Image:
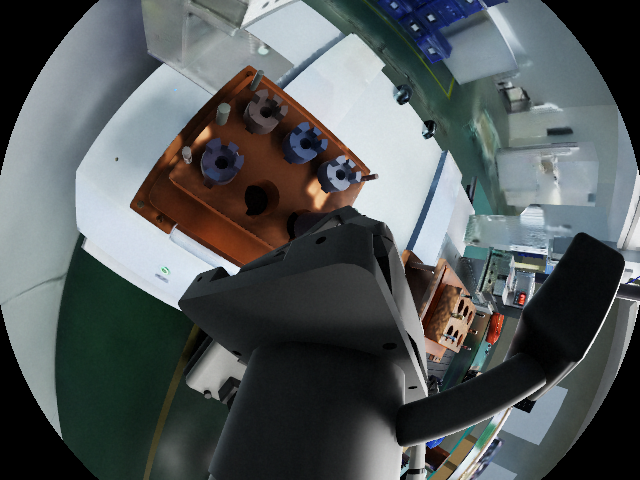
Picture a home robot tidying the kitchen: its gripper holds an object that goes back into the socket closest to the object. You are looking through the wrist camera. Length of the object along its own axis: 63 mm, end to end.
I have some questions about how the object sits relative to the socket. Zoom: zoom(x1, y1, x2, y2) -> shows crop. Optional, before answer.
zoom(250, 190, 350, 290)
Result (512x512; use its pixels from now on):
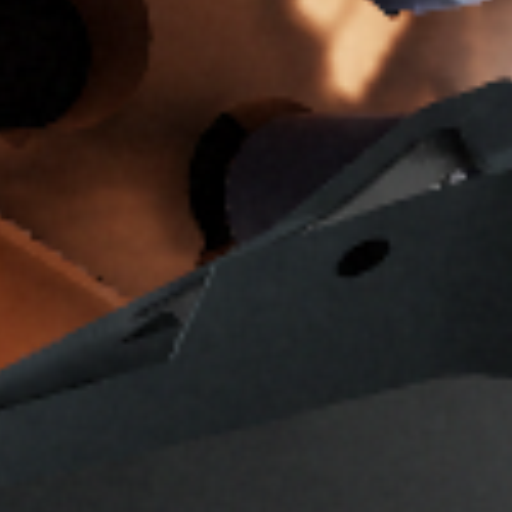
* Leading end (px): (297,199)
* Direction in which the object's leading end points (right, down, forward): [-0.59, -0.11, 0.80]
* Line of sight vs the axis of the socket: 25°
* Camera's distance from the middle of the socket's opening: 19.3 cm
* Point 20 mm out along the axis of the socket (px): (320,201)
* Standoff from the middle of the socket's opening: 7 mm
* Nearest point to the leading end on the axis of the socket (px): (282,197)
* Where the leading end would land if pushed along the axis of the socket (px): (280,198)
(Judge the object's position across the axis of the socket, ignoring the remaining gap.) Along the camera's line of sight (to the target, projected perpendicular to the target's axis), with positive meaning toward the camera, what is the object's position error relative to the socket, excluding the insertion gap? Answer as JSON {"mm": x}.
{"mm": -3}
